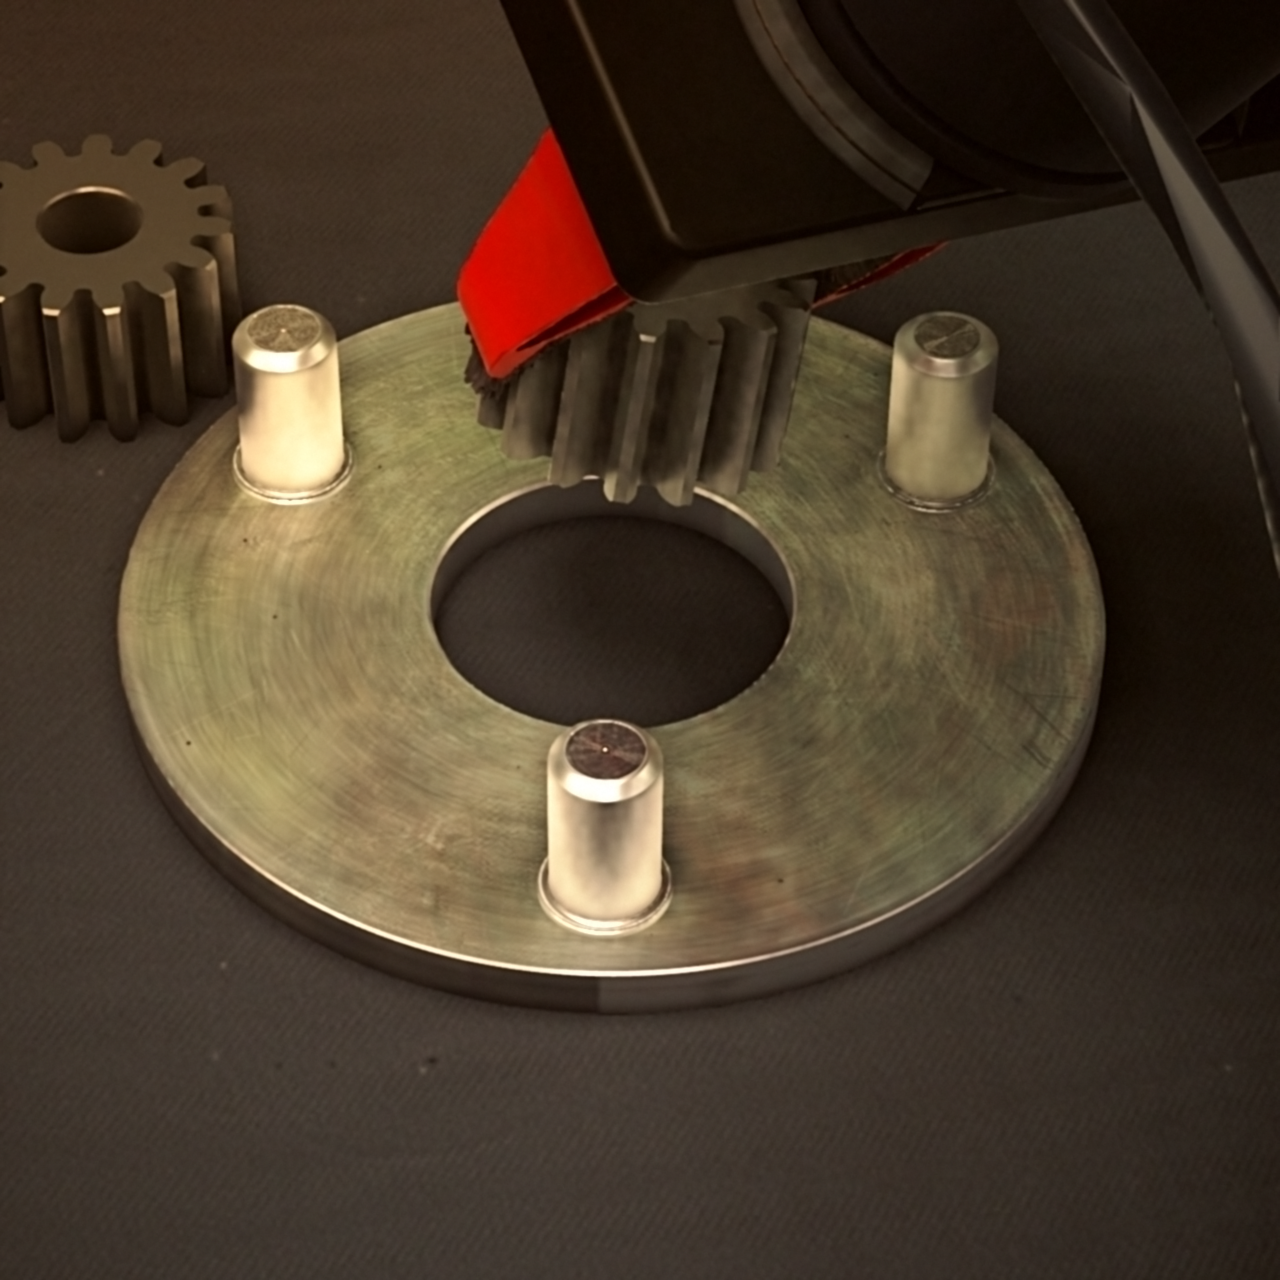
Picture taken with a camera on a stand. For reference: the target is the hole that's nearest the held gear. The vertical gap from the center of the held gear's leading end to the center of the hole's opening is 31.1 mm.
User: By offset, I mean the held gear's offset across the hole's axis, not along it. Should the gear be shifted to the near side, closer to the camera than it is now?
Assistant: Yes
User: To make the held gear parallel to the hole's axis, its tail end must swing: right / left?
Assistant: left
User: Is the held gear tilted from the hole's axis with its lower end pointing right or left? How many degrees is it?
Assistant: 8° left
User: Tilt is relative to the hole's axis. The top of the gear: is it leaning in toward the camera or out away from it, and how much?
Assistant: Out away from the camera, 10 degrees
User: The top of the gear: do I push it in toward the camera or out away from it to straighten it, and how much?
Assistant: In toward the camera, 10 degrees
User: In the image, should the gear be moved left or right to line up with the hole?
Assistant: Left
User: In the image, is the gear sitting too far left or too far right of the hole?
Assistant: Right
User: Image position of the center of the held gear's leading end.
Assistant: [628, 420]
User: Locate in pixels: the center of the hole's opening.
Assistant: [612, 597]
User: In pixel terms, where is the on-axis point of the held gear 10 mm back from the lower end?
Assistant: [639, 356]
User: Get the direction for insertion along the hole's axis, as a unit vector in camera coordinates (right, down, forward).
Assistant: [-0.01, 0.71, 0.70]
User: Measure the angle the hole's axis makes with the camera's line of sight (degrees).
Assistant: 46
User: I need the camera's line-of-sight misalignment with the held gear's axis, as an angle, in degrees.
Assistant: 59
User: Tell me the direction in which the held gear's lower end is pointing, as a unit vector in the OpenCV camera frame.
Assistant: [-0.15, 0.81, 0.57]
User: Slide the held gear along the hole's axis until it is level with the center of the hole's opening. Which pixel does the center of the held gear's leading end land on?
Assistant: [626, 587]
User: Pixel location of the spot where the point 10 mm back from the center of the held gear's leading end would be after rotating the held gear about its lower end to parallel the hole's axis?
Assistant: [629, 363]
